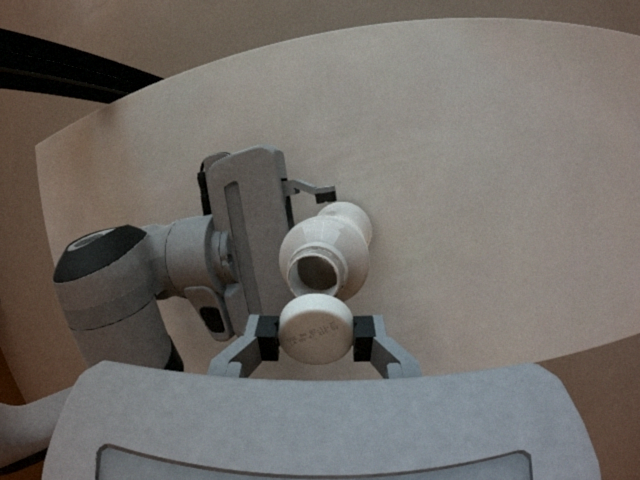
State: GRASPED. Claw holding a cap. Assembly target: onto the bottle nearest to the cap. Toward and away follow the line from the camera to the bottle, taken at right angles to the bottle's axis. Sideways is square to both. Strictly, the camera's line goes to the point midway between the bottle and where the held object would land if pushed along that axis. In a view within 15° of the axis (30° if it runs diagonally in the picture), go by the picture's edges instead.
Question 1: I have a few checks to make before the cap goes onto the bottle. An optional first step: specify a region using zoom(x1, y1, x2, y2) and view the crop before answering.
zoom(260, 220, 430, 390)
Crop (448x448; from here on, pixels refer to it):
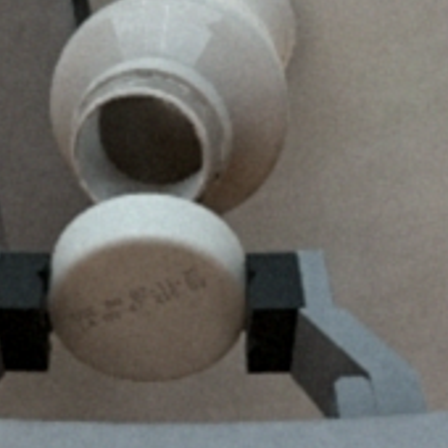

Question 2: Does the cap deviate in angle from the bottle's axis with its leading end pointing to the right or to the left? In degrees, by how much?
left, 13°

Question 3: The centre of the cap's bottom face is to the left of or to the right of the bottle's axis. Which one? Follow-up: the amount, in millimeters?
right, 12.9 mm

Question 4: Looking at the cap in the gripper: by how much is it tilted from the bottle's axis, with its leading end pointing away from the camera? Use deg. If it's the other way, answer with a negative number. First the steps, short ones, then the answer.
Leading end at (149, 273)
10 mm back along its center line: (147, 305)
If it were straight, that would be at (139, 296)
The difference has a component of 5.6 px further from the camera
At about 4.54 px/mm, that's 5.6 / 4.54 = 1.2 mm
Its tail end leans asin(1.2 / 10) = 7° that way, so its leading end points nearer to the camera
Answer: -7

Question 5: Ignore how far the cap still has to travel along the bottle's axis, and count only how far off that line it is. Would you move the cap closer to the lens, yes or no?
Yes

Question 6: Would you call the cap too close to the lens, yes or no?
No
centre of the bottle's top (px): (139, 158)
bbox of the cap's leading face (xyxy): [53, 192, 246, 344]
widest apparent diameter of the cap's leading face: 193 px
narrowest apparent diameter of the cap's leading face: 150 px
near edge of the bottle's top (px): (169, 96)
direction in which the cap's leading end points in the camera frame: [0.01, -0.40, 0.92]
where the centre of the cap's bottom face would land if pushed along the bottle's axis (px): (174, 212)
